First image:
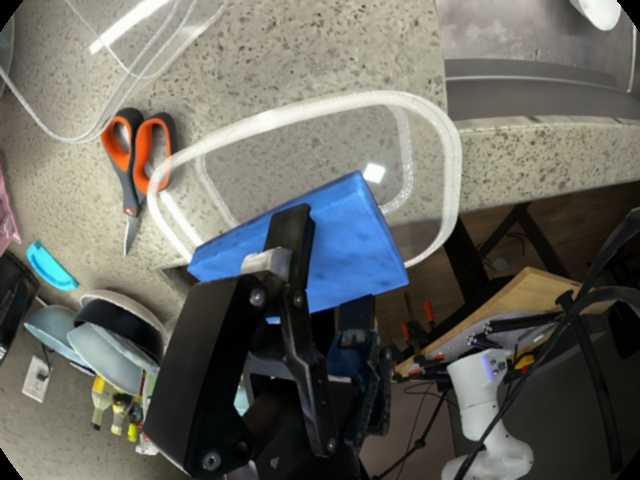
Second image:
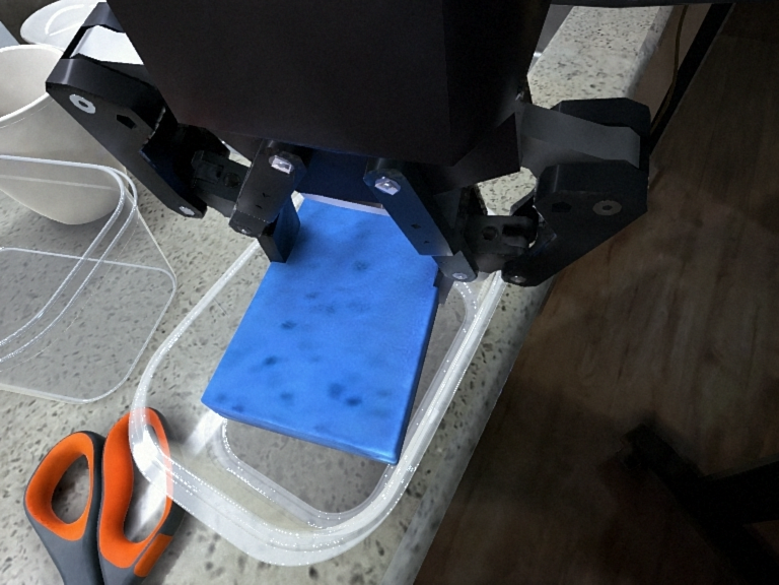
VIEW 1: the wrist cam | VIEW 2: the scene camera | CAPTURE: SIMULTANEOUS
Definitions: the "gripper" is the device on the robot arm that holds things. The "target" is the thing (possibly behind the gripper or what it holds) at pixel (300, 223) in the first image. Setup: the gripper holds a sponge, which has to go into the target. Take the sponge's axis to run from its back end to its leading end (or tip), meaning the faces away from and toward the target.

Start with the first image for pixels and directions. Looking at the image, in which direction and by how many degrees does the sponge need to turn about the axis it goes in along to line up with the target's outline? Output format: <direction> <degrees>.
clockwise 14

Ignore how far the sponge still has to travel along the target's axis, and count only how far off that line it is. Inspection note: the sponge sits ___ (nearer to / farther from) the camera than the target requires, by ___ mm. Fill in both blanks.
Farther from, 14 mm

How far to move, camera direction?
14 mm toward the camera.
